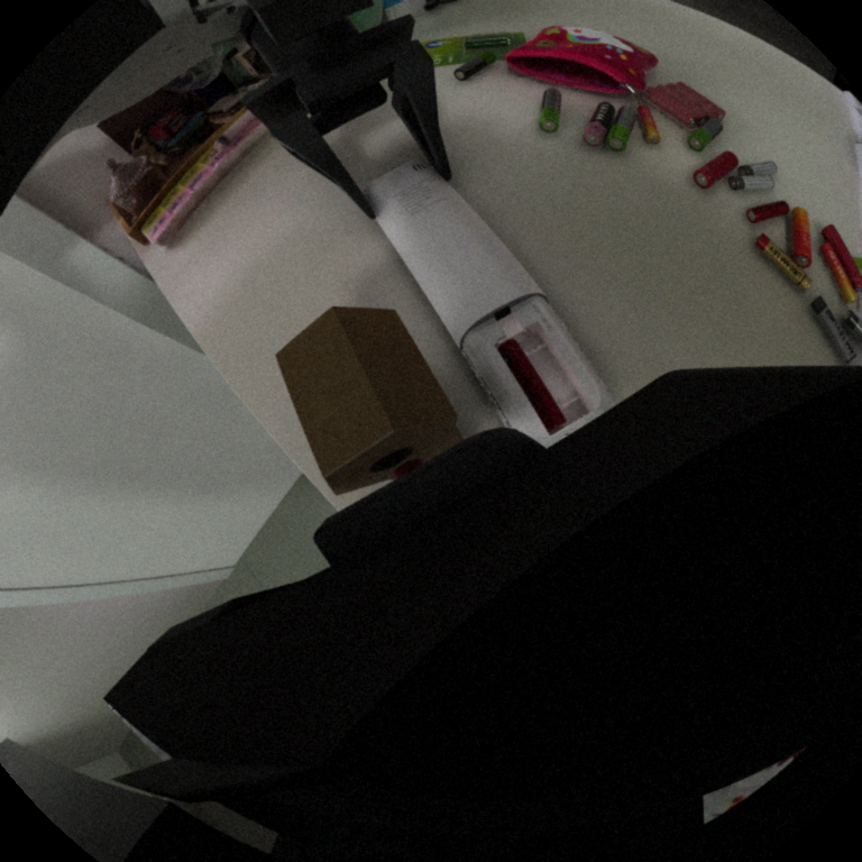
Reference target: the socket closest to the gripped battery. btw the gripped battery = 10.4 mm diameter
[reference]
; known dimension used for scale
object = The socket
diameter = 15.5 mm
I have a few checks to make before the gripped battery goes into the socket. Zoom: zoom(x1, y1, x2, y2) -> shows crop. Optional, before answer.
zoom(340, 390, 460, 510)
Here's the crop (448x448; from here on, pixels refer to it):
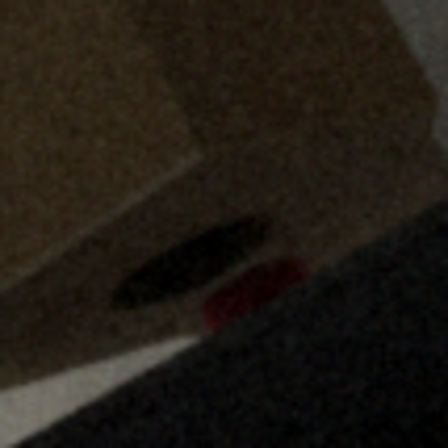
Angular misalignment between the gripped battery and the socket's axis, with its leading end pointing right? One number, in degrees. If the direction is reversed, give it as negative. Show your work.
Leading end at (250, 284)
10 mm back along its center line: (305, 389)
If it were straight, that would be at (305, 390)
The difference has a component of 0.3 px left
At about 12.34 px/mm, that's 0.3 / 12.34 = 0.0 mm
Its rear end leans asin(0.0 / 10) = 0° that way
Answer: 0
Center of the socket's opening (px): (195, 263)
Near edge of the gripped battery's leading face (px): (242, 266)
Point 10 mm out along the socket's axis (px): (250, 370)
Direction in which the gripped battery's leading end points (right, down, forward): [-0.46, -0.82, 0.34]
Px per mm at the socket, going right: 12.2
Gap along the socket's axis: 3.3 mm
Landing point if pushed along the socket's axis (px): (232, 250)
